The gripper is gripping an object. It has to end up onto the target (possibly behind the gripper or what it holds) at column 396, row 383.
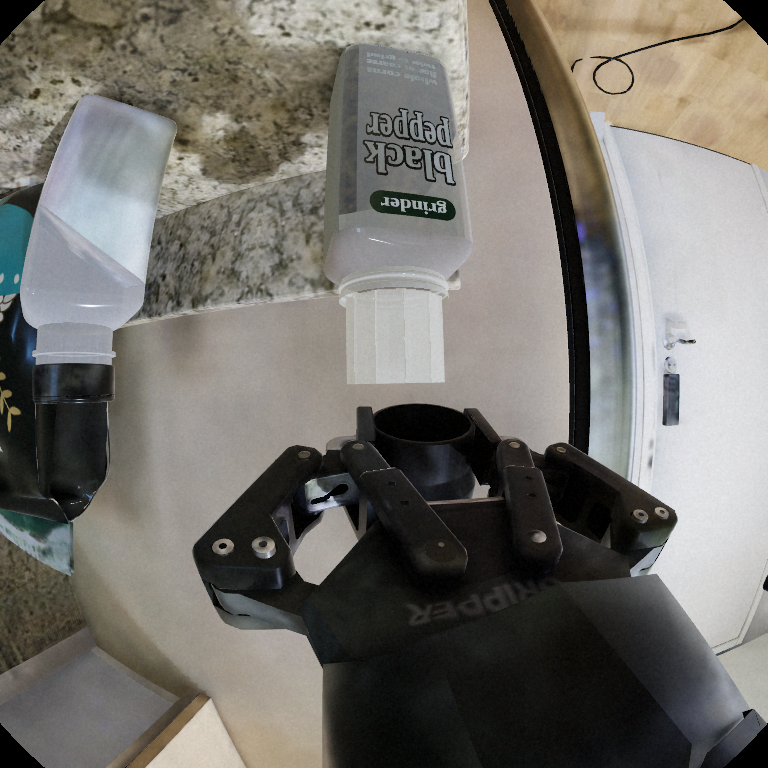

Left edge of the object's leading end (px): (369,418)
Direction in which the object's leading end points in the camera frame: [0.01, -0.96, -0.29]
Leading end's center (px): (422,420)
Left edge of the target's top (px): (348,384)
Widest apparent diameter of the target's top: 97 px
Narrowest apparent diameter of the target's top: 0 px
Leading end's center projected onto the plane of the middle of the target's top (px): (421,383)
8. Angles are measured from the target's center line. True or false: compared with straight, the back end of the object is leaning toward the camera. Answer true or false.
false
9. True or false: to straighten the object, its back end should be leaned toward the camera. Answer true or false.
true
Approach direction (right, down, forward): [-0.02, -1.00, 0.00]
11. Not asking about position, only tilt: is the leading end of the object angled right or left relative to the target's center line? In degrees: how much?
3° right
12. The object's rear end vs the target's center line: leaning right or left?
Left
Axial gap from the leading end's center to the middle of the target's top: 16 mm
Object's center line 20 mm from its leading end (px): (420,460)
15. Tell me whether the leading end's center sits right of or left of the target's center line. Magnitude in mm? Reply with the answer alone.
11 mm right
